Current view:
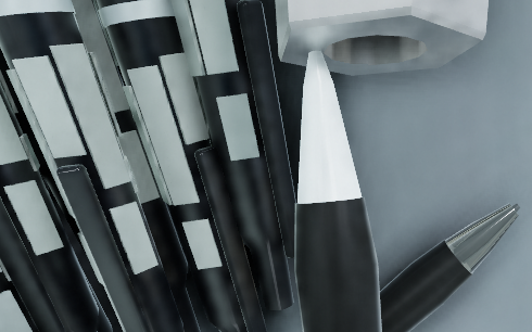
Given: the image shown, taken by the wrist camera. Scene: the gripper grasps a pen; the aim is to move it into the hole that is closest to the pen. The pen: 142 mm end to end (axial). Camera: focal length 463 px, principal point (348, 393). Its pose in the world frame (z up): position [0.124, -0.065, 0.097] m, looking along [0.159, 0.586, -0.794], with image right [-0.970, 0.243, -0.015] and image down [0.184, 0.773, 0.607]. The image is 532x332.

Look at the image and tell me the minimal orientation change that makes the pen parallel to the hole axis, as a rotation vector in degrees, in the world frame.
[2, 1, -4]
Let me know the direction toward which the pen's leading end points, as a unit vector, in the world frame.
[-0.15, -0.97, -0.21]
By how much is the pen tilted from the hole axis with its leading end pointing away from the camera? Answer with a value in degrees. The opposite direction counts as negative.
-2
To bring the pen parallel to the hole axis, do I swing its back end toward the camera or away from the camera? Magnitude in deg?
Toward, 2°
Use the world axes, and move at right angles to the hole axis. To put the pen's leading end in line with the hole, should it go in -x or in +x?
-x
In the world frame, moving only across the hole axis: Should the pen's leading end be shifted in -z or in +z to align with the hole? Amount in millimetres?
-z, 2.8 mm
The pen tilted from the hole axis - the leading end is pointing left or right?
Left
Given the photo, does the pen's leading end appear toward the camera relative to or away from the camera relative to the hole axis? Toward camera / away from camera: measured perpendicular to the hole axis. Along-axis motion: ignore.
Toward
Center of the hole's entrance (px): (375, 51)
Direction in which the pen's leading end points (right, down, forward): [-0.09, -0.90, -0.42]
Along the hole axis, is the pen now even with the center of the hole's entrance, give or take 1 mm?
Yes
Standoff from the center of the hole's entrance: 0.6 mm
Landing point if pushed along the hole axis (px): (314, 45)
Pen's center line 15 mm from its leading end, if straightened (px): (320, 200)
